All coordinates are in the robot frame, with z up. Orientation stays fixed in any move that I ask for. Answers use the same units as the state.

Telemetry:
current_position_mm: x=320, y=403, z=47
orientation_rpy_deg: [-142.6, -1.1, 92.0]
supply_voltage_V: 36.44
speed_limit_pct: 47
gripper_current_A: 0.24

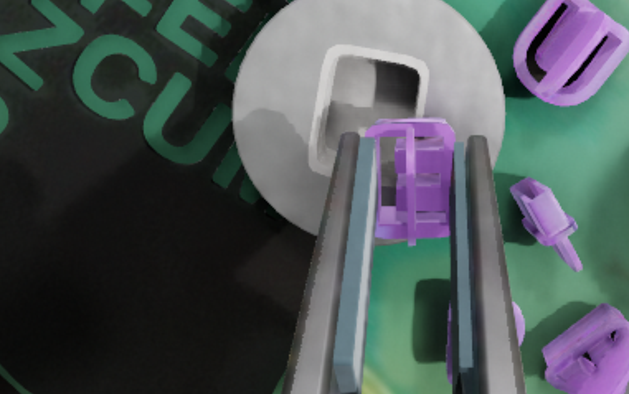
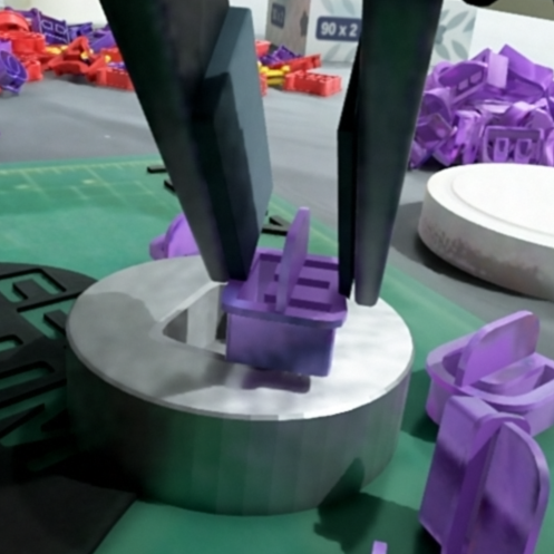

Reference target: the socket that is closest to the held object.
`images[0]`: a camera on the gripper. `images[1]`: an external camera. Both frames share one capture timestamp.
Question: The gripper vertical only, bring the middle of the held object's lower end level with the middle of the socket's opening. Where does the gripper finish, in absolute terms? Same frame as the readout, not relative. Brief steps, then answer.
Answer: Now at x=320, y=403, z=47
Move by x=0, y=0, z=-4
x: 320 + 0 = 320
y: 403 + 0 = 403
z: 47 - 4 = 43
So: x=320, y=403, z=43
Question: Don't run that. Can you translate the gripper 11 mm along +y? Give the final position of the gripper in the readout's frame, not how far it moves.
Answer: x=320, y=414, z=47
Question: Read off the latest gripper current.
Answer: 0.24 A
